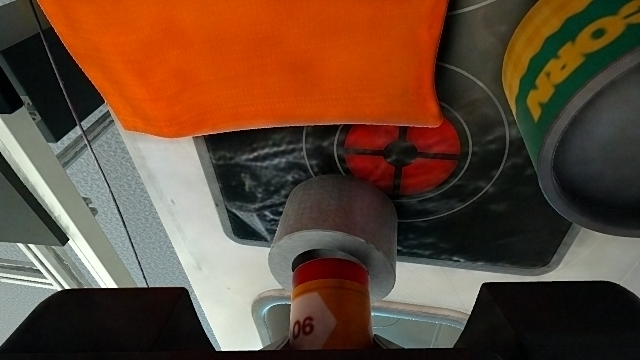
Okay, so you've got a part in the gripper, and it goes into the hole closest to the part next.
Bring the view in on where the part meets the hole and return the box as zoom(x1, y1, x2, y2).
zoom(230, 160, 430, 360)
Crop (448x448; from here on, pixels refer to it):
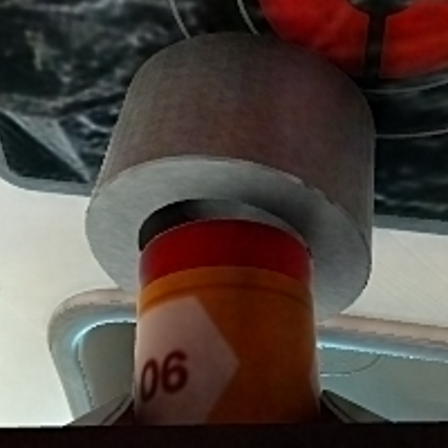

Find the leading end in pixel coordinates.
(224, 254)

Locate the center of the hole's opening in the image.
(224, 255)

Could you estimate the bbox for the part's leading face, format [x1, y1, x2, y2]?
[141, 213, 307, 290]

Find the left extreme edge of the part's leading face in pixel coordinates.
(140, 252)

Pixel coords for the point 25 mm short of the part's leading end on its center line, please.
(226, 381)

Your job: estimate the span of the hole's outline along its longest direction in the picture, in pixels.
177 px

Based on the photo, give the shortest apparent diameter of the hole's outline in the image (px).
103 px

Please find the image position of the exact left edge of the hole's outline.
(137, 238)

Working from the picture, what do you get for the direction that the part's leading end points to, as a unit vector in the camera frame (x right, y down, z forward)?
[0.00, -0.76, 0.65]

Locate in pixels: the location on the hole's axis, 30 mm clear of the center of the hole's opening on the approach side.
(198, 392)

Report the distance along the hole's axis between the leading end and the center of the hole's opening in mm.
4 mm

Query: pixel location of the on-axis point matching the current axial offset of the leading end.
(221, 270)

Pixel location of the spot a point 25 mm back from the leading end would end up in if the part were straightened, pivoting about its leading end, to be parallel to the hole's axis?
(203, 370)

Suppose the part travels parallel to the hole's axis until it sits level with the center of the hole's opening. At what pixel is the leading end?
(227, 239)

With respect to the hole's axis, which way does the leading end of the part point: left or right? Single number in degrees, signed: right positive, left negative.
-10

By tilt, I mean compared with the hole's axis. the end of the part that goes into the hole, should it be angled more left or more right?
right

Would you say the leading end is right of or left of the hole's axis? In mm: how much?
0 mm

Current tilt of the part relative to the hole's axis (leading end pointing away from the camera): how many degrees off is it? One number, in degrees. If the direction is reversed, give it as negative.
-7

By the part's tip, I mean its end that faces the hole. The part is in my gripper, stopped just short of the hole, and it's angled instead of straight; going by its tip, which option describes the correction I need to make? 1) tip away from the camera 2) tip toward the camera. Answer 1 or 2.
1

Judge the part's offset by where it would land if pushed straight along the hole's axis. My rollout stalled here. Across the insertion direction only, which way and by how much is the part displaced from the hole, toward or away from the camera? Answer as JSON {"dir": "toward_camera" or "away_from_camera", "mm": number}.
{"dir": "toward_camera", "mm": 6}
